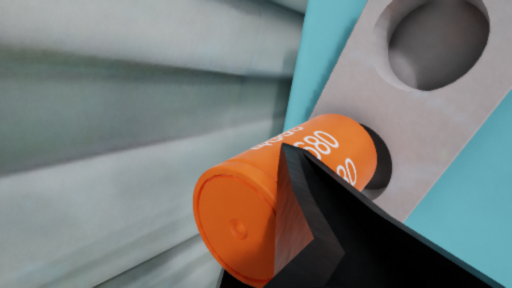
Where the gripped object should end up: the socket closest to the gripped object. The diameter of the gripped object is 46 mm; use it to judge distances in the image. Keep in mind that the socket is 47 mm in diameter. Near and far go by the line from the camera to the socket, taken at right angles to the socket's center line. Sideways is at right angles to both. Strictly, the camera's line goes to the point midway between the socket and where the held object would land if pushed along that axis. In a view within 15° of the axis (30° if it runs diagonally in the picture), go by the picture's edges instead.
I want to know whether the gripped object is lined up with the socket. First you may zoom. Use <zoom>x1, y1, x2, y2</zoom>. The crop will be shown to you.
<zoom>170, 38, 420, 288</zoom>
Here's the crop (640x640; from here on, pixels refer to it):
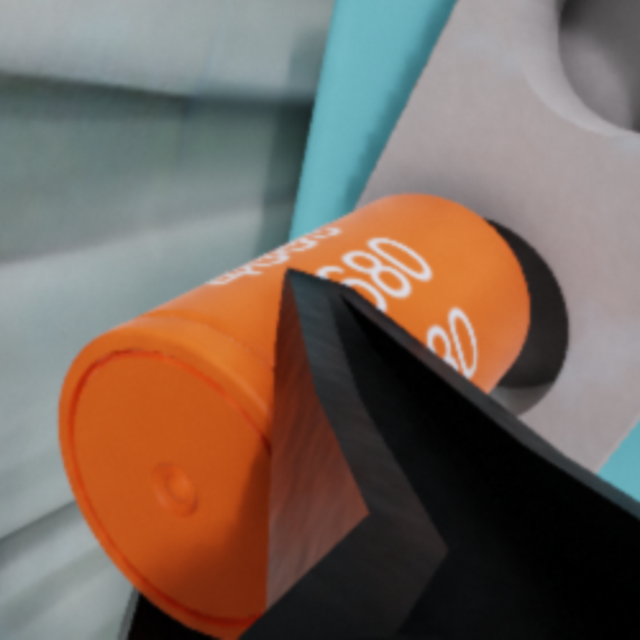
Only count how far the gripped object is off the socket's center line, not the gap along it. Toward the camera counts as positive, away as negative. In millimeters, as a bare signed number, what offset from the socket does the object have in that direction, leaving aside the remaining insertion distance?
-2.4
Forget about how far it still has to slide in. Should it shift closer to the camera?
Yes
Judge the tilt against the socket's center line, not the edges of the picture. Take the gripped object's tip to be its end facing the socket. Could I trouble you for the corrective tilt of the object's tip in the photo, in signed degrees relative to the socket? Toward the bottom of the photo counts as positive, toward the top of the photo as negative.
+8°
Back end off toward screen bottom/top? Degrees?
Toward screen bottom, 8°
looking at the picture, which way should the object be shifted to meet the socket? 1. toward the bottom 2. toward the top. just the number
1
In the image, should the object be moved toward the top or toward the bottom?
Bottom
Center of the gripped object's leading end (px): (421, 296)
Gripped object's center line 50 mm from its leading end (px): (302, 389)
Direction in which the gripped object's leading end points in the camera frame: [0.60, -0.29, 0.75]
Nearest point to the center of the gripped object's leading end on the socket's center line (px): (446, 324)
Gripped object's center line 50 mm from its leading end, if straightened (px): (294, 348)
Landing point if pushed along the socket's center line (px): (427, 293)
